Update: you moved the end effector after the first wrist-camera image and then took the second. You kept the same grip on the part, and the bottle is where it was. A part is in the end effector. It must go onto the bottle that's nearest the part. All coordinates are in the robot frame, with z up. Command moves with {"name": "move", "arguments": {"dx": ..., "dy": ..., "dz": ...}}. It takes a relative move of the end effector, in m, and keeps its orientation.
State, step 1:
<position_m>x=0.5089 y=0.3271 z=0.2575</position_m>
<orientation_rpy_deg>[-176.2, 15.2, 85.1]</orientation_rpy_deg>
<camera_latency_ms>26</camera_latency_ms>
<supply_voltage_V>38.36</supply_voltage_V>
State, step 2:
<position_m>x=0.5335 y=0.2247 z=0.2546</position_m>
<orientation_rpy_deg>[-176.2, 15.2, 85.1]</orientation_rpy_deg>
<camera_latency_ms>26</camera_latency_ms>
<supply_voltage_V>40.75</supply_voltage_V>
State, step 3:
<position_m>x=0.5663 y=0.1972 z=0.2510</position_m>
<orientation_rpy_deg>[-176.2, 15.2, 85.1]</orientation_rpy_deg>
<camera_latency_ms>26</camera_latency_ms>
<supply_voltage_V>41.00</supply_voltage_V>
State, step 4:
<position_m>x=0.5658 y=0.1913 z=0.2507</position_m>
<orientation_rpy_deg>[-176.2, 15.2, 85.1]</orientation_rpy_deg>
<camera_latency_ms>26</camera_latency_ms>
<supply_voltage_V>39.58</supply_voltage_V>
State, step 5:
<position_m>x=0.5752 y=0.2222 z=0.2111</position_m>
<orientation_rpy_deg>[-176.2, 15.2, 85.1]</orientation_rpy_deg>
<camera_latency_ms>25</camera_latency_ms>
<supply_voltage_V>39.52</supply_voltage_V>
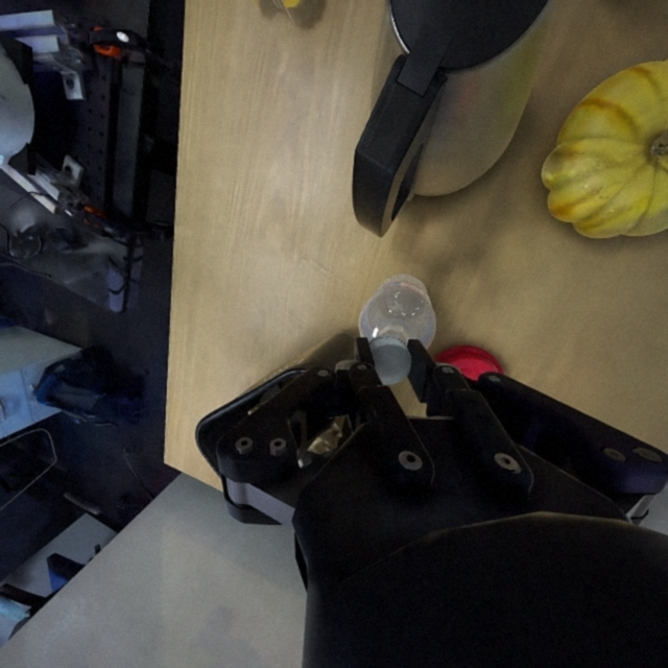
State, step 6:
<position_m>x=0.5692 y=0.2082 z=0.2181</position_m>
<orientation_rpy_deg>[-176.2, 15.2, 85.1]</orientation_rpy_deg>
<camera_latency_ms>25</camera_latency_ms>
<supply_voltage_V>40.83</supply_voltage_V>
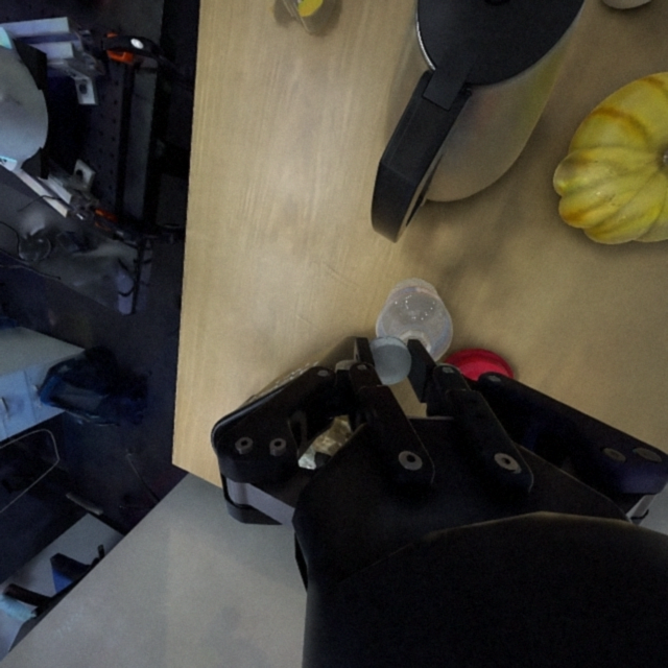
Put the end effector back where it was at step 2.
{"name": "move", "arguments": {"dx": -0.0357, "dy": 0.0165, "dz": 0.0365}}
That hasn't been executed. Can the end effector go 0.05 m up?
{"name": "move", "arguments": {"dx": 0.0000, "dy": 0.0000, "dz": 0.0500}}
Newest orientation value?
[-176.2, 15.2, 85.1]
